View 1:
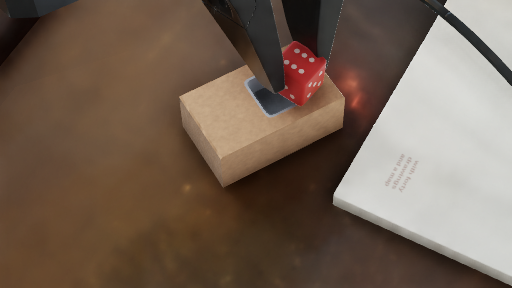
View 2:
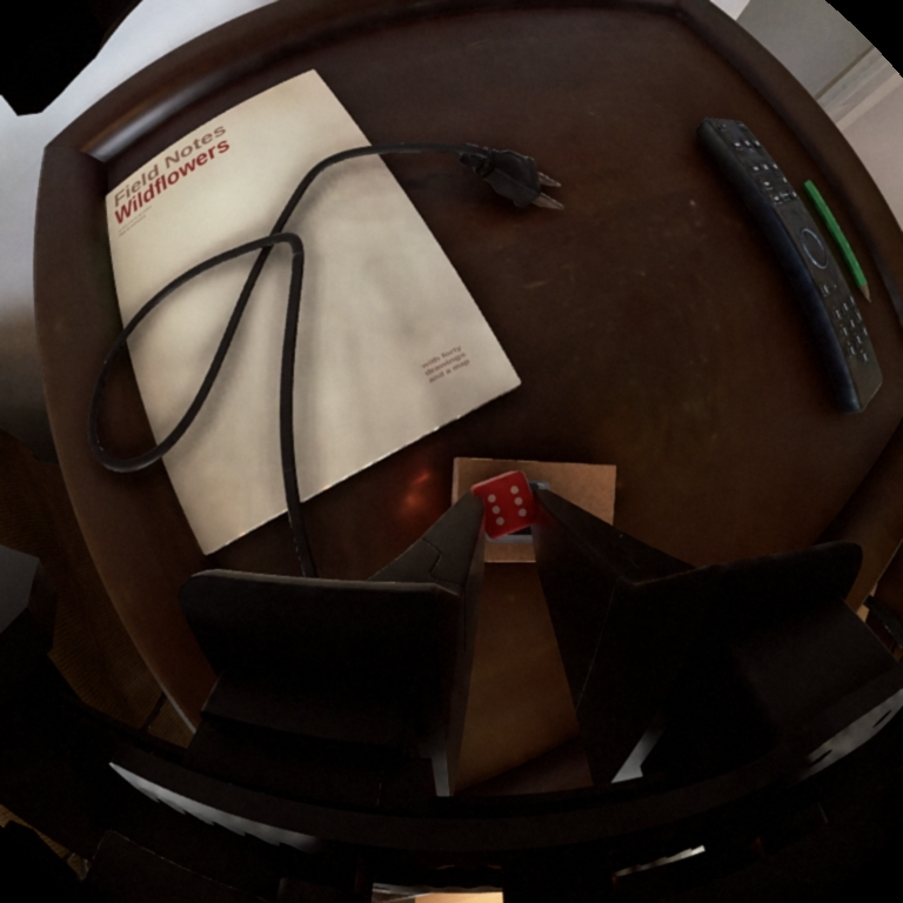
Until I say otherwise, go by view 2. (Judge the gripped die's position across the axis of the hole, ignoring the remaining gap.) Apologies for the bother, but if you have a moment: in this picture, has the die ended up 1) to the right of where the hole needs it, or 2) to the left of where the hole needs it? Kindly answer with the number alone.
2

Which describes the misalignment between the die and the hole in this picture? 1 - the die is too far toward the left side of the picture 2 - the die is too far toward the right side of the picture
1

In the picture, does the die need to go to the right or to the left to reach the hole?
It needs to go to the right.

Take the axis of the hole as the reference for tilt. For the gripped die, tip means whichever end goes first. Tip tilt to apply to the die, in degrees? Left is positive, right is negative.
+3°

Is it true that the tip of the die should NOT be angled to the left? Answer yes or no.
no

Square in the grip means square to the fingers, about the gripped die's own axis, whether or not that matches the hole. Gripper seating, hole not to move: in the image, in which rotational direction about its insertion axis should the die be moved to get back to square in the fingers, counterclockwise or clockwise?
Clockwise

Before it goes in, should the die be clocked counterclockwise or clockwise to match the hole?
clockwise

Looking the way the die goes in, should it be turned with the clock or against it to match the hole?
With it

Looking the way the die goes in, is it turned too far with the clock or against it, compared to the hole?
Against it

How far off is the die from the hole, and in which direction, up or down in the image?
3.1 mm up

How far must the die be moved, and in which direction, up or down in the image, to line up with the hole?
3.1 mm down
